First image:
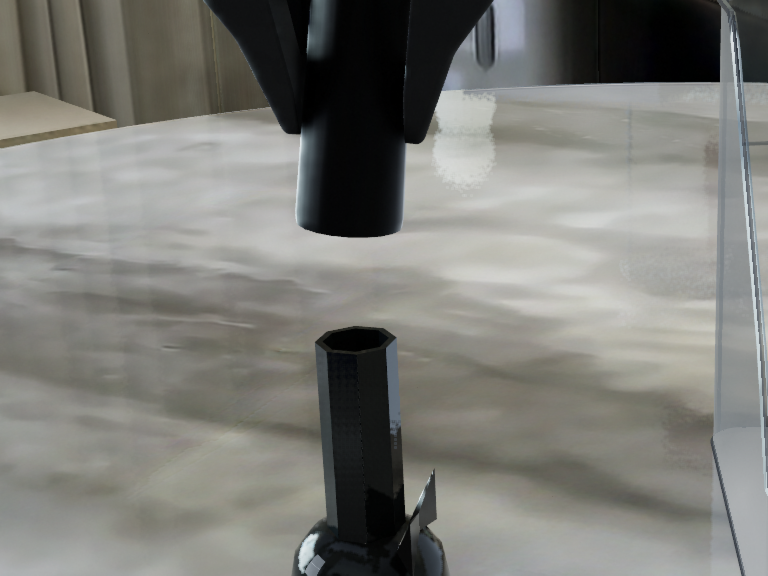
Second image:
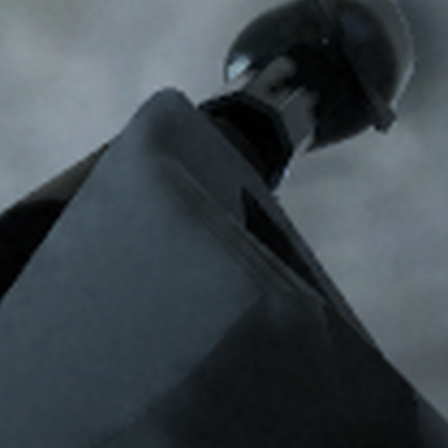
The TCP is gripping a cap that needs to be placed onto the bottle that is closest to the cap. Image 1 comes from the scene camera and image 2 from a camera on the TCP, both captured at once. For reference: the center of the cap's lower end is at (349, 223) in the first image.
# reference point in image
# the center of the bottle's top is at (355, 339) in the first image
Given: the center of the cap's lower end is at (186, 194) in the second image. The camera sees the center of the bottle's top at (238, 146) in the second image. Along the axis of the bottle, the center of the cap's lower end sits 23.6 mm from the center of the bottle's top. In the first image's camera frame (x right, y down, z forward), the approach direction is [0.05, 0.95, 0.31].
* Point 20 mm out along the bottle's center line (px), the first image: (349, 241)
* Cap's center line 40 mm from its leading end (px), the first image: (360, 12)
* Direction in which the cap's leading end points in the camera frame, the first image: [-0.06, 0.95, 0.30]
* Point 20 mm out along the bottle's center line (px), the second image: (195, 187)
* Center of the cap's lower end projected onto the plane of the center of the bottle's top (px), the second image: (237, 144)
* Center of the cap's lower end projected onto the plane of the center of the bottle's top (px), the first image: (356, 339)

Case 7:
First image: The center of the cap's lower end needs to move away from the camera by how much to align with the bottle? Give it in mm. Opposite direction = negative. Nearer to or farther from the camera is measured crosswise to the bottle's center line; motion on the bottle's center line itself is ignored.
-0.2

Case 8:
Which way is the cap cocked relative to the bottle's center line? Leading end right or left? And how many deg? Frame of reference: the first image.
Left, 6°

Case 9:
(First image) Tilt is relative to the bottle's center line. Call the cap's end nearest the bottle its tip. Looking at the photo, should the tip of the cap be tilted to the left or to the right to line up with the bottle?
To the right.

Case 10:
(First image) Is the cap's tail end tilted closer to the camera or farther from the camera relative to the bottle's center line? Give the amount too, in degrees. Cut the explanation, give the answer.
Farther, 1°

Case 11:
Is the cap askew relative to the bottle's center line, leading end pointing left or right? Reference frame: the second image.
Left

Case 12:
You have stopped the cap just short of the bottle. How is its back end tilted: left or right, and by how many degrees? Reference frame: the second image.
Right, 4°
